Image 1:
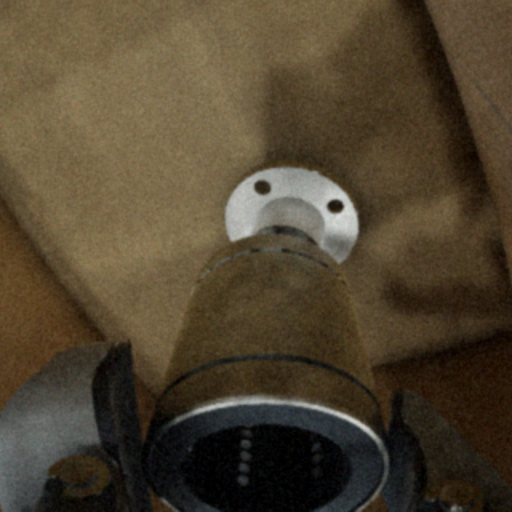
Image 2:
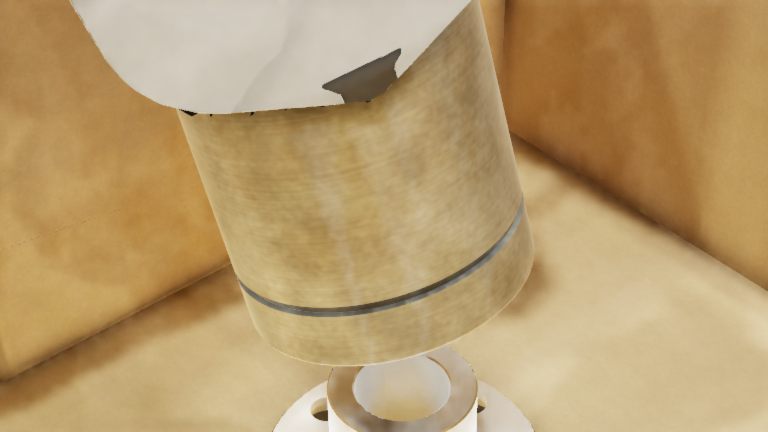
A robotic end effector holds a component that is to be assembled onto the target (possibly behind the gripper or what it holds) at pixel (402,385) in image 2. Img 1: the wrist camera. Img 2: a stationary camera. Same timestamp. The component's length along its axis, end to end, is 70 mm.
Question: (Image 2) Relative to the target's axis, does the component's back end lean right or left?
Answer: Left

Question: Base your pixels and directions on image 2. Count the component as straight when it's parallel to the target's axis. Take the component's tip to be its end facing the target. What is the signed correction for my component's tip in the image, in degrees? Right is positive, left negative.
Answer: -13°

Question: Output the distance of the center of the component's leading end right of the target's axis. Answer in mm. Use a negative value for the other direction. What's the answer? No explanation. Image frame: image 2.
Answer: -1.6

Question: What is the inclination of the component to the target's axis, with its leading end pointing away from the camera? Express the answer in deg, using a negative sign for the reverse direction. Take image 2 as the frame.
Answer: -6

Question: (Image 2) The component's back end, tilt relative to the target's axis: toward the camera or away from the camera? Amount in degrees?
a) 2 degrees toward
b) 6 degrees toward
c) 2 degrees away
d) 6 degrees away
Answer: d

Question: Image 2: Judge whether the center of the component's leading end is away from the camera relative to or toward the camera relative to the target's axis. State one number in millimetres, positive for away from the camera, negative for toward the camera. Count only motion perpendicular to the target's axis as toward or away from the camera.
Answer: -0.3
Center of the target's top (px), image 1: (283, 257)
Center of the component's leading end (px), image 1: (270, 304)
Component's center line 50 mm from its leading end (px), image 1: (267, 415)
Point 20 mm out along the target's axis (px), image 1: (274, 293)
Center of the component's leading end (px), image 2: (391, 275)
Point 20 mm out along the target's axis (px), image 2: (401, 304)
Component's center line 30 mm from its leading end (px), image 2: (348, 129)
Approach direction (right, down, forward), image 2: [0.02, 0.79, 0.61]
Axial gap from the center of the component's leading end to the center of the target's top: 27.1 mm
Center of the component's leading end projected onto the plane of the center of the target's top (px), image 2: (393, 386)
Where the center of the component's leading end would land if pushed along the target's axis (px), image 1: (283, 254)

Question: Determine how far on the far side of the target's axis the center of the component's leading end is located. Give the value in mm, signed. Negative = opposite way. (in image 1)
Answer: -1.6

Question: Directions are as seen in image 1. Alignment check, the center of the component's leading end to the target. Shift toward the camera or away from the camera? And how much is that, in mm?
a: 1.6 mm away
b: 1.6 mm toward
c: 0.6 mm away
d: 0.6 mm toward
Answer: a
